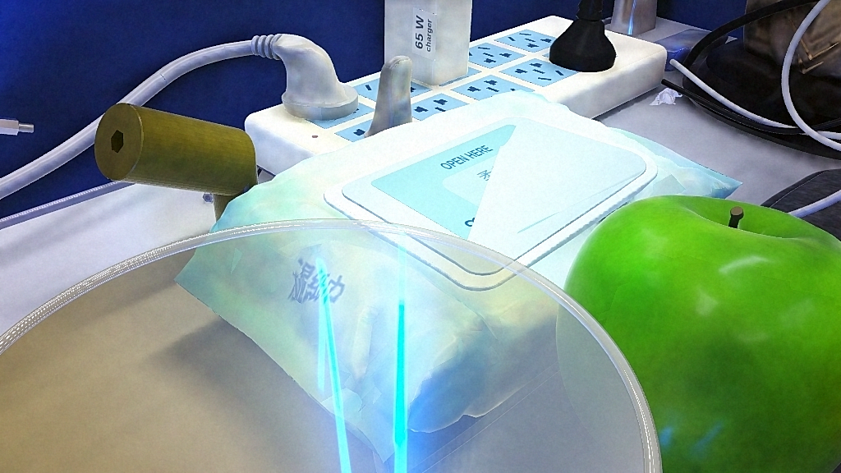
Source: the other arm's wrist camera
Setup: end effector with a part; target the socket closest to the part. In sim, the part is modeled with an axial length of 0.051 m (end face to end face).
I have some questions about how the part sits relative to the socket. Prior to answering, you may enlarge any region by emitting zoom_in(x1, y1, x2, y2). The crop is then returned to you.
zoom_in(0, 30, 200, 230)
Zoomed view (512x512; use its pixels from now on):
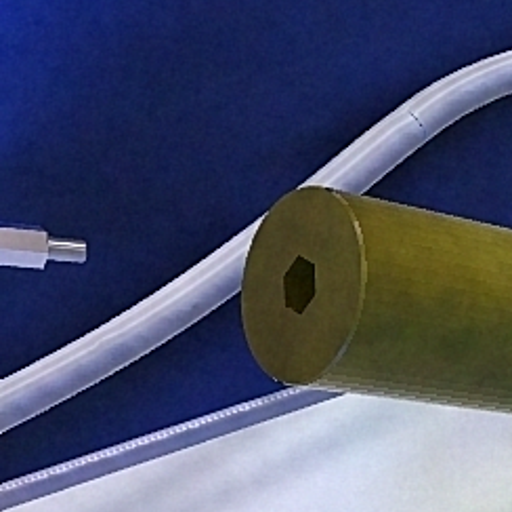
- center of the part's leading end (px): [83, 251]
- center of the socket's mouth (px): [299, 285]
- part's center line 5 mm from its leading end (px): [42, 247]
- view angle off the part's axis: 71 deg
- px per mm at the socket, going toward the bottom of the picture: 6.9
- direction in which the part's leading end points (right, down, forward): [0.70, 0.00, 0.72]
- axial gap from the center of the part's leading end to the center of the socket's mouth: 34.3 mm
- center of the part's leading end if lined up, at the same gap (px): [66, 243]
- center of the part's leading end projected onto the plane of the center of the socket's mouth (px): [317, 292]

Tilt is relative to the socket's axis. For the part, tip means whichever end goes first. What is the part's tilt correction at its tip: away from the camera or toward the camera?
The tip needs 10° away from the camera.

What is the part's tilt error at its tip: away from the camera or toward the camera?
The tip is off by 10° toward the camera.

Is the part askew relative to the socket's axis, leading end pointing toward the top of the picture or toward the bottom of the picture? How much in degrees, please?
up, 5 deg

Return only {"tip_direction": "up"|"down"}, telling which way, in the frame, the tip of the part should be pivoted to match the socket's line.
{"tip_direction": "down"}

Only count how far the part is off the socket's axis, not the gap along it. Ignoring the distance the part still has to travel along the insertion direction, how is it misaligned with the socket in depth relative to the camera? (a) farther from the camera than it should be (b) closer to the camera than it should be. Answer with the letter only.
b

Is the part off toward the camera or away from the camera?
toward the camera
